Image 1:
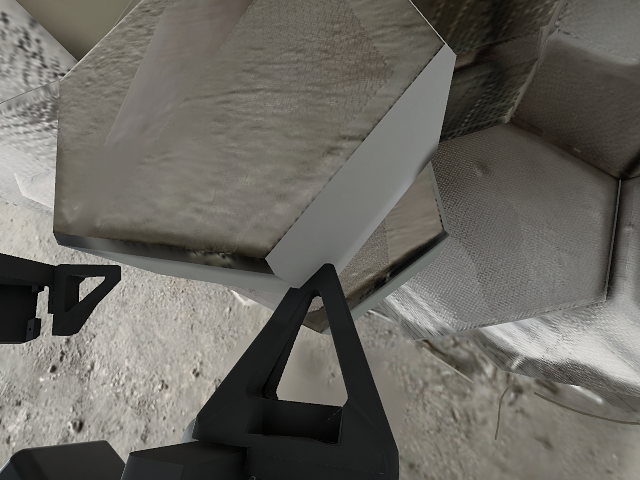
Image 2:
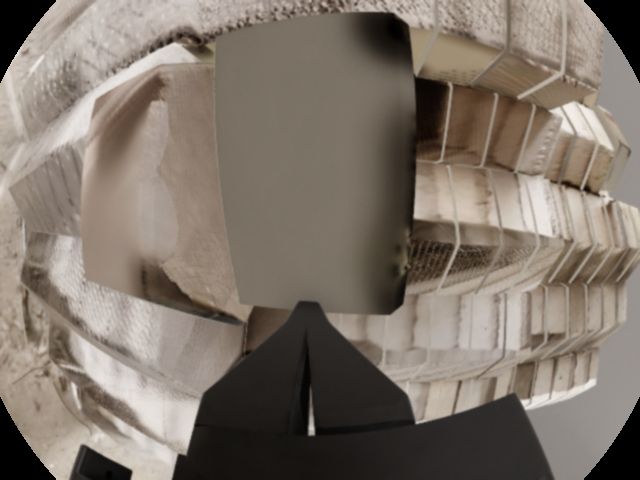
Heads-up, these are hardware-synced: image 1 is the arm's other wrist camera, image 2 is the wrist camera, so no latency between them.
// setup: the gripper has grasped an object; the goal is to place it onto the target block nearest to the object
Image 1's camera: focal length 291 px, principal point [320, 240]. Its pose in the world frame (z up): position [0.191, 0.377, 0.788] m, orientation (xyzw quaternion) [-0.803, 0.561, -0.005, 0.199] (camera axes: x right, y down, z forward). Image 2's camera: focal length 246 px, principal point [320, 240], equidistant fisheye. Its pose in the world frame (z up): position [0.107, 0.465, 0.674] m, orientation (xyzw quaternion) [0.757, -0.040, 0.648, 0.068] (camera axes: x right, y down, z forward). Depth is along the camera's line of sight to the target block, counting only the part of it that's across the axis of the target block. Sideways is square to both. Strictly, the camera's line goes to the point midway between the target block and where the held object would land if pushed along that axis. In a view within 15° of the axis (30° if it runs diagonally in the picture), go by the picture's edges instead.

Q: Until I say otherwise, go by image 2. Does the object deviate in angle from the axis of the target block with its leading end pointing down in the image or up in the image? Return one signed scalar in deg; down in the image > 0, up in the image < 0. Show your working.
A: Leading end at [288, 161]
50 mm back along its center line: [355, 159]
If it were straight, that would be at [355, 161]
The difference has a component of 2.0 px up in the image
At about 1.37 px/mm, that's 2.0 / 1.37 = 1.5 mm
Its back end leans asin(1.5 / 50) = 2° that way, so its leading end points down in the image
Final answer: 2
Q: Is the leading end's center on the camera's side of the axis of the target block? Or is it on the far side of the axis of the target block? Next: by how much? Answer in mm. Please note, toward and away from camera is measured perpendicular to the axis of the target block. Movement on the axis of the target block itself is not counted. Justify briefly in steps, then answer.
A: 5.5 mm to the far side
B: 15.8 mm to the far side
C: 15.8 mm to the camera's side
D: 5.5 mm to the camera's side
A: Image 2: leading end at [288, 161], target block at [245, 190]
Image 1: leading end at [269, 153], target block at [306, 186]
Let g be the gap along the axis, d the offset away from image 2's camera, and s the offset downward in image 2
s ≈ -21.4 mm
In image 2 it looks 31.7 mm out along the axis: 0.9 g + 0.44 d + 0.03 s = 31.7
In image 1 it looks -12.4 mm across the axis (right is positive): 0.66 d + 0.75 s = -12.4
Solving: g = 33.2 mm, d = 5.5 mm
Final answer: A
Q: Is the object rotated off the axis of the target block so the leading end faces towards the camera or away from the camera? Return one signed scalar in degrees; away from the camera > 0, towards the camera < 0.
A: 0
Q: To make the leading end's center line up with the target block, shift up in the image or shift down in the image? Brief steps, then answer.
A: Leading end at [288, 161], target block at [245, 190]
Gap along the axis ≈ 33.2 mm
Pushed straight on, it lands at [248, 163]
Its miss has a component of 27.1 px up in the image
Scale that way ≈ 1.27 px/mm
Offset = 27.1 / 1.27 = 21.3 mm
Final answer: Down
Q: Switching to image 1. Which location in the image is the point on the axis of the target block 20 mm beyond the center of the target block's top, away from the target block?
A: [299, 173]
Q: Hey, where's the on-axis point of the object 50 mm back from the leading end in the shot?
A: [234, 100]
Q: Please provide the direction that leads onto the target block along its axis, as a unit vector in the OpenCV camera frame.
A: [0.22, 0.33, 0.92]
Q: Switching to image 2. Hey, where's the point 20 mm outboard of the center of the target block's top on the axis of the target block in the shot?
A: [269, 190]
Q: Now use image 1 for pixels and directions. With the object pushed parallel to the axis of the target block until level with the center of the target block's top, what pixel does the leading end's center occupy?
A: [284, 177]
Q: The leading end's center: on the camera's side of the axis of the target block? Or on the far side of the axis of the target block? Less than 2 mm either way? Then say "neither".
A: Far side
